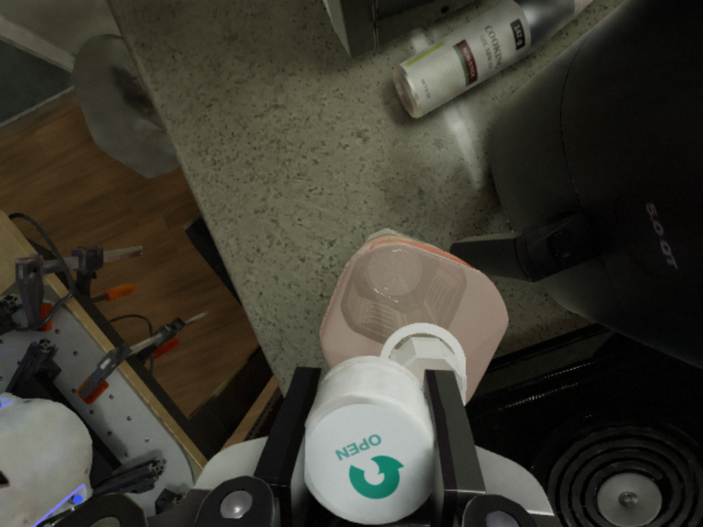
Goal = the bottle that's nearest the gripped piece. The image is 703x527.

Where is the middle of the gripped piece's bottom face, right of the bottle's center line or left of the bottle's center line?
left

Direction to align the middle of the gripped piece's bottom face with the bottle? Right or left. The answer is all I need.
right

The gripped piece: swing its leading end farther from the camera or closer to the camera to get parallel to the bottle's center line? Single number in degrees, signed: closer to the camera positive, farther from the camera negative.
1

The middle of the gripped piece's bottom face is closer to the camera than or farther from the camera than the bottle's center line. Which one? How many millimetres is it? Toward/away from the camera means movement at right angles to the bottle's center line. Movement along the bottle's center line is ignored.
5.8 mm closer

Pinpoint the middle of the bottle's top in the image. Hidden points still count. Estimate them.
(429,388)

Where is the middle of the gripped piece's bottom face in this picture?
(371,411)

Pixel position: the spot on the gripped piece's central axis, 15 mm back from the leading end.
(370,443)

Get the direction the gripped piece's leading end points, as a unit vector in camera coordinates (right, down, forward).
[0.07, -0.10, 0.99]

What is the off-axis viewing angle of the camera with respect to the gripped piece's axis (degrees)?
27

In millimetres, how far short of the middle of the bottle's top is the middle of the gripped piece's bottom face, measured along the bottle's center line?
22.4 mm

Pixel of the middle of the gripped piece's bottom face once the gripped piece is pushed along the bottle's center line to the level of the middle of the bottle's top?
(373,376)

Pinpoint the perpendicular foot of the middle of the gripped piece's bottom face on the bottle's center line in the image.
(440,426)

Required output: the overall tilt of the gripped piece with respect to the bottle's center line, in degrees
1
